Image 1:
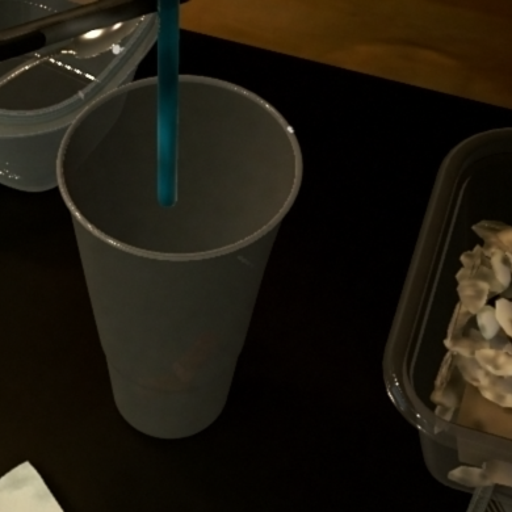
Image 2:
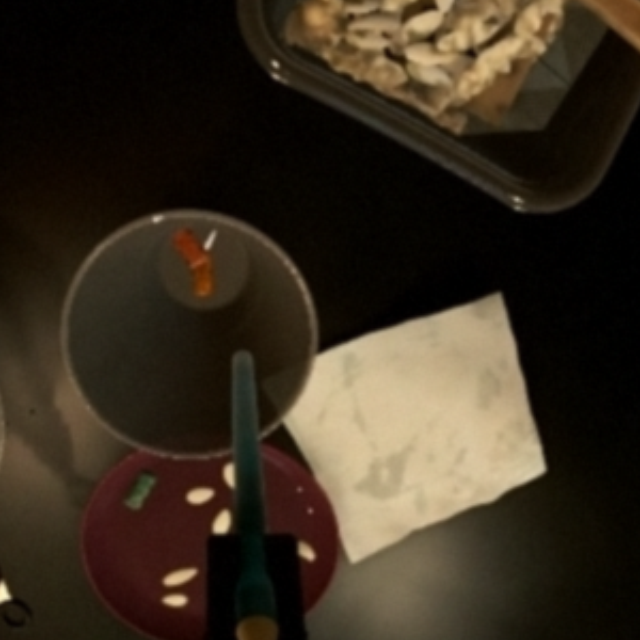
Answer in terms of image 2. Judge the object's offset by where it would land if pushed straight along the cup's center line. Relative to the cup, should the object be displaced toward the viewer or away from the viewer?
Toward the viewer

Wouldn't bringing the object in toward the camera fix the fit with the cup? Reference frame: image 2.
Yes

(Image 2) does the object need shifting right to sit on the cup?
no
